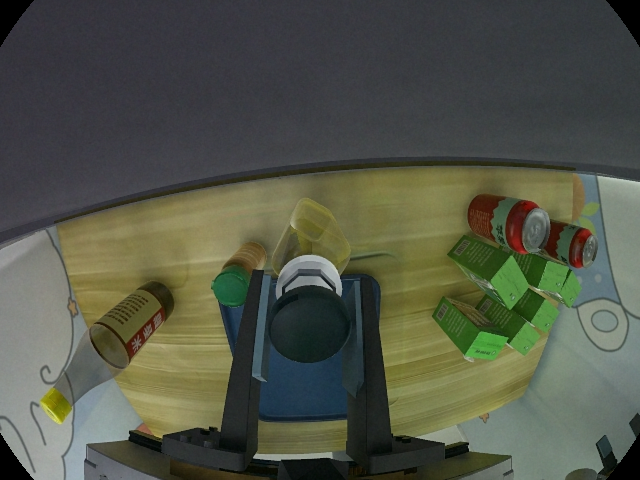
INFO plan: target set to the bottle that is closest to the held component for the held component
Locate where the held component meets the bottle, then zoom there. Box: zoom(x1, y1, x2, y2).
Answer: zoom(230, 200, 380, 350)
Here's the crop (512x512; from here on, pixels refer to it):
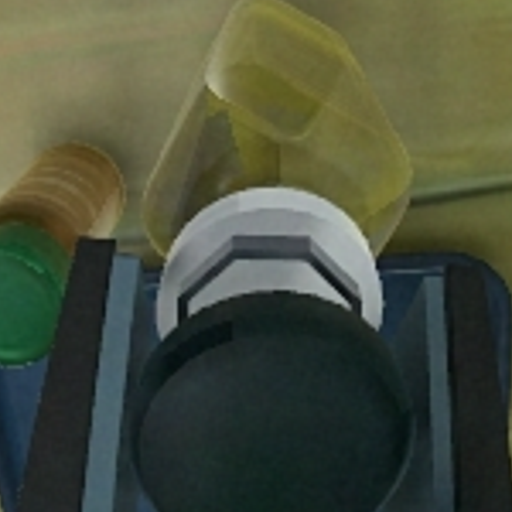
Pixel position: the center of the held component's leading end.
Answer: (269, 415)
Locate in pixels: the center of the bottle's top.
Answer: (269, 334)
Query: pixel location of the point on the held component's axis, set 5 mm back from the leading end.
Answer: (270, 435)
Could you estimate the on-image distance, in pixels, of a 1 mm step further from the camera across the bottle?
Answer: 6.4
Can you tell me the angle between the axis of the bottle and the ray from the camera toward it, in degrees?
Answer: 27.6°
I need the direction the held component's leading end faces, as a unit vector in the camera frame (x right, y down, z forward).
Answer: [-0.06, -0.17, 0.98]
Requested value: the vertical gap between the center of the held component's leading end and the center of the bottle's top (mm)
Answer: 20 mm
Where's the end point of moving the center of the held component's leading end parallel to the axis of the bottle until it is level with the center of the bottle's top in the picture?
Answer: (269, 334)
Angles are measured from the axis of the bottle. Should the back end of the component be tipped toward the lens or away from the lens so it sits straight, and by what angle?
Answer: Away from the lens, 5.0°
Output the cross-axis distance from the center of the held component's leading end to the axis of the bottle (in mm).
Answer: 0 mm
